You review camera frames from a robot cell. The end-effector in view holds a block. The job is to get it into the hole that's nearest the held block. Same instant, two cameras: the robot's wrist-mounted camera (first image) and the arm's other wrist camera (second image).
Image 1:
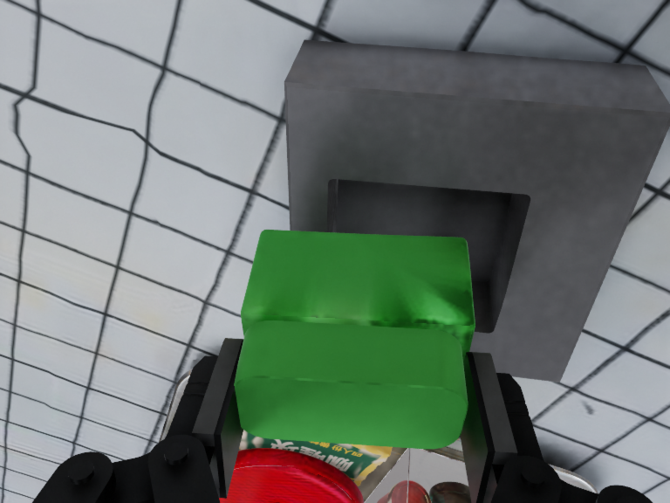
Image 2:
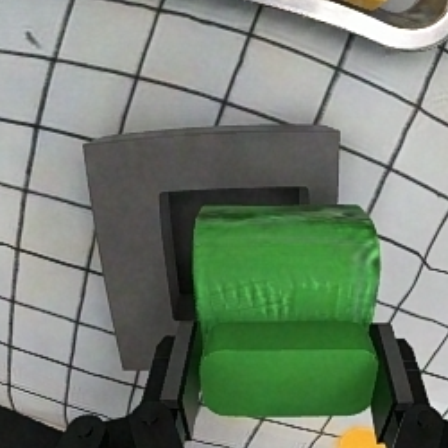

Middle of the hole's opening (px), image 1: (417, 261)
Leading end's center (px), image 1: (360, 301)
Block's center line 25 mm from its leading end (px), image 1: (357, 359)
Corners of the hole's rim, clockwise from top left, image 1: (326, 176), (534, 195), (494, 334), (325, 314)
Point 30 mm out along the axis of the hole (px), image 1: (414, 320)
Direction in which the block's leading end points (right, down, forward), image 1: [0.07, -0.66, 0.75]
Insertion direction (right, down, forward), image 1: [0.14, -0.64, 0.75]
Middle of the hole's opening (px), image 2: (236, 257)
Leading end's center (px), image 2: (280, 276)
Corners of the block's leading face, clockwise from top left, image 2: (200, 204), (360, 204), (348, 338), (210, 339)
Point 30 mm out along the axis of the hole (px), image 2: (236, 285)
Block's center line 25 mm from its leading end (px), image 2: (283, 303)
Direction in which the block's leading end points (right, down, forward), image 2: [0.08, -0.49, 0.87]
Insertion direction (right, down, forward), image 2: [0.01, -0.50, 0.86]
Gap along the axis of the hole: 23.3 mm
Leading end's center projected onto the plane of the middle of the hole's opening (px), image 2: (275, 255)
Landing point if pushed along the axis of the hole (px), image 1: (366, 257)

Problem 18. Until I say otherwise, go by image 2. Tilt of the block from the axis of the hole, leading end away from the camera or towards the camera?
Away

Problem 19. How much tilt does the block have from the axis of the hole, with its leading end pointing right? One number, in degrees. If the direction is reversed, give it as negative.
4

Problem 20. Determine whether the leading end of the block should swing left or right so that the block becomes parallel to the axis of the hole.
Left

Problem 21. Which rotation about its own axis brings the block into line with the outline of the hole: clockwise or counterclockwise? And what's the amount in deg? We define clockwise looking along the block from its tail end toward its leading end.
0°

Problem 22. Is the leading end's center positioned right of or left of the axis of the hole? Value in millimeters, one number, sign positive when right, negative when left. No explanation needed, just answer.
18.8

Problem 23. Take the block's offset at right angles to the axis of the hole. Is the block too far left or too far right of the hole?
right

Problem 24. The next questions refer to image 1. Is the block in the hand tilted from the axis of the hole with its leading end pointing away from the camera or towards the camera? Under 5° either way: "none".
none
